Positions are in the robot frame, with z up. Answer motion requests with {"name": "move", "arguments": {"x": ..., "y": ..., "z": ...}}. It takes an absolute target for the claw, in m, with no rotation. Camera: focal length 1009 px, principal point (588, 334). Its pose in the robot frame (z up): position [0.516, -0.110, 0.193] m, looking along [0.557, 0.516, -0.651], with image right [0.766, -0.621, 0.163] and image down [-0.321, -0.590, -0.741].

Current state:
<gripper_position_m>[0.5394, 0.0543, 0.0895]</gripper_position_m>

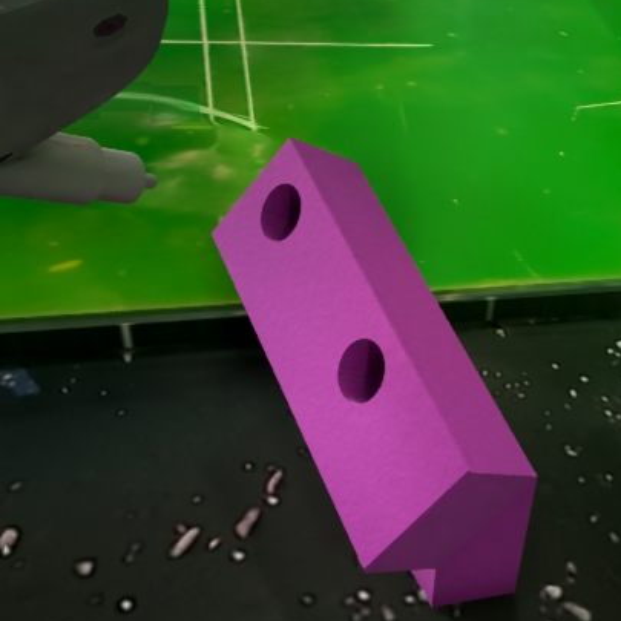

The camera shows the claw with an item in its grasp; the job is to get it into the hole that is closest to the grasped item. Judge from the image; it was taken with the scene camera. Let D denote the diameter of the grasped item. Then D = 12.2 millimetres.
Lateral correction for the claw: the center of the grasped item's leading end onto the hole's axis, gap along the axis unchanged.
{"name": "move", "arguments": {"x": 0.5397, "y": 0.0576, "z": 0.0899}}

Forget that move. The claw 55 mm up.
{"name": "move", "arguments": {"x": 0.5394, "y": 0.0543, "z": 0.1445}}
